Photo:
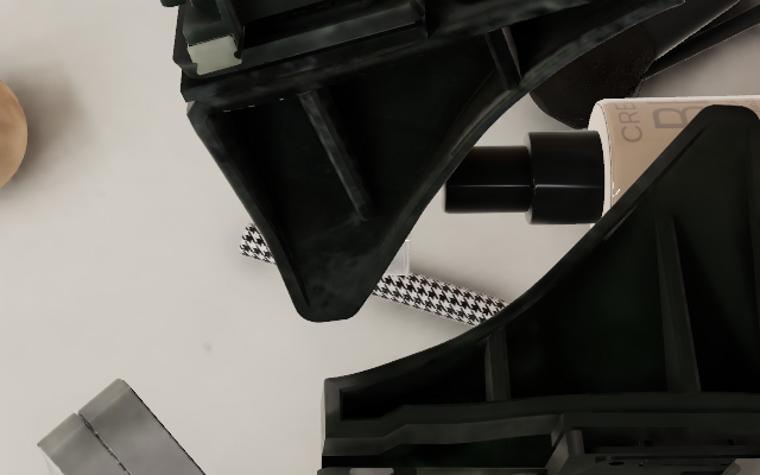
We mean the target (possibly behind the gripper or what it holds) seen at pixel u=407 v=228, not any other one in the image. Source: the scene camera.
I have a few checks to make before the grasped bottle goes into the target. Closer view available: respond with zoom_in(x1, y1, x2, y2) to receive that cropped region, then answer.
zoom_in(320, 0, 660, 340)
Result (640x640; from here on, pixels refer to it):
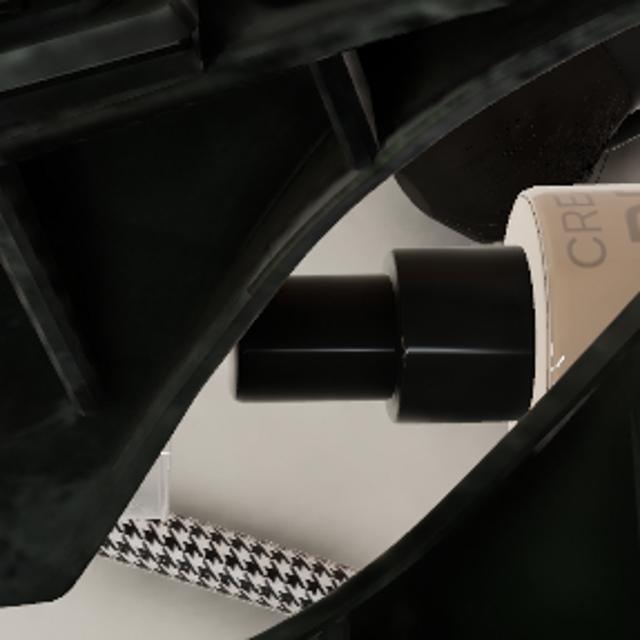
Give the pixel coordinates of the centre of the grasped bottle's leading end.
[229, 340]
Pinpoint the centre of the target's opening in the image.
[165, 430]
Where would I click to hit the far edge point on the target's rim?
[161, 429]
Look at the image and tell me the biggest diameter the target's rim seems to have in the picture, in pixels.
174 px
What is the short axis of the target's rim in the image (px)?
10 px
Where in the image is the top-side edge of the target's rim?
[166, 343]
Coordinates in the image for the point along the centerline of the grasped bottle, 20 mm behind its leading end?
[385, 336]
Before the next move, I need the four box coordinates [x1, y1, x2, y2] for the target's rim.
[161, 343, 170, 517]
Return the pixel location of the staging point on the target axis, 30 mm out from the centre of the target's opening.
[406, 432]
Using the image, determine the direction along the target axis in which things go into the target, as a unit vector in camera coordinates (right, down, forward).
[-1.00, -0.01, -0.04]
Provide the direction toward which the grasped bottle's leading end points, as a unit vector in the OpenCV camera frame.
[-1.00, 0.03, -0.05]
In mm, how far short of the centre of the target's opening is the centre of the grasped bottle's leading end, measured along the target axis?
9 mm
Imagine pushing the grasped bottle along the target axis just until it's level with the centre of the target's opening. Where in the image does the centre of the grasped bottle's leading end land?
[161, 340]
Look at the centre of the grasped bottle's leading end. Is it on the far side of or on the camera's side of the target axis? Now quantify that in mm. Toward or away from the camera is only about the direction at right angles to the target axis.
Can't tell exactly from this view: somewhere between 5 mm to the far side and 26 mm to the far side. A closer look or another angle would help.
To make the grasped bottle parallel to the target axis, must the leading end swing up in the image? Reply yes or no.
Yes
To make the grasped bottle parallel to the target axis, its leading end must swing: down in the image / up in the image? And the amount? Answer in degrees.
Up, 2 degrees
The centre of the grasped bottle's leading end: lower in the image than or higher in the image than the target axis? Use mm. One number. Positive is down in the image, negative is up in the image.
-11
